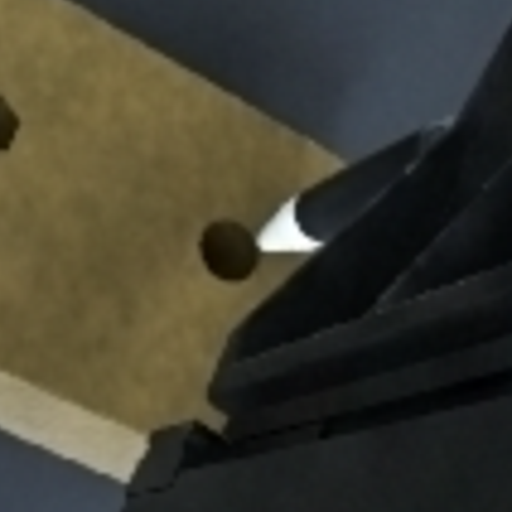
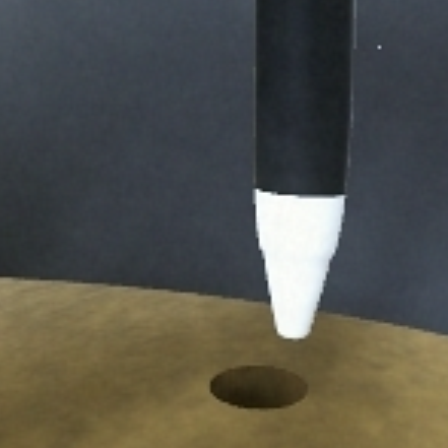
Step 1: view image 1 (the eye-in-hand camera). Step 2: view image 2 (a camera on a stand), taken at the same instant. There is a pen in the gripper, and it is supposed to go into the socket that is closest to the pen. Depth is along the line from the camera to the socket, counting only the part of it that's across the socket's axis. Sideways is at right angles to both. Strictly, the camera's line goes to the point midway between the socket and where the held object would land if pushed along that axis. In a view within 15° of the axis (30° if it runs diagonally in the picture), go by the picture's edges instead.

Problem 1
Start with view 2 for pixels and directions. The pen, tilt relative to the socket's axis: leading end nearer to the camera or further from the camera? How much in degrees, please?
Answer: Further, 0.8 degrees
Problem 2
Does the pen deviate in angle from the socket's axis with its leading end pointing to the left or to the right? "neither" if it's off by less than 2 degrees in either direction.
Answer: neither
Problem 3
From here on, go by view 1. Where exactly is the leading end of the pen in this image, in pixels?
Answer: (265, 241)
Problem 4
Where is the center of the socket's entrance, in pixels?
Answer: (229, 250)
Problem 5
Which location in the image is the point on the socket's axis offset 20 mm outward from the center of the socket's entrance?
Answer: (280, 221)
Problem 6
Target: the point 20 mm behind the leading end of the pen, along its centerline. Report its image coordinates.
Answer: (322, 213)
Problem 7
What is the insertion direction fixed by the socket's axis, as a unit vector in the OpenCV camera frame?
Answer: [-0.57, 0.27, 0.78]
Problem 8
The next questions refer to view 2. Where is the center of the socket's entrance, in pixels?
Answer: (258, 386)
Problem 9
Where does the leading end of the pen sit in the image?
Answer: (292, 333)
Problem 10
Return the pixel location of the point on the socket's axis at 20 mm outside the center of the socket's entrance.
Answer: (260, 235)
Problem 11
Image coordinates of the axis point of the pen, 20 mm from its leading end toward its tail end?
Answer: (300, 175)
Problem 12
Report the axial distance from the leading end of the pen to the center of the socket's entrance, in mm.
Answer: 7.4 mm
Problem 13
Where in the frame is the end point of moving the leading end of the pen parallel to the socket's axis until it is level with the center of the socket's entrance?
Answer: (290, 386)
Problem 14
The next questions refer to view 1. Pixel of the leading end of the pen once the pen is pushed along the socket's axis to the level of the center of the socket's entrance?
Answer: (247, 251)
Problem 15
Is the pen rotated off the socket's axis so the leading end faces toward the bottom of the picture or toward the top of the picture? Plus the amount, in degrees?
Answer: Up, 1.3 degrees
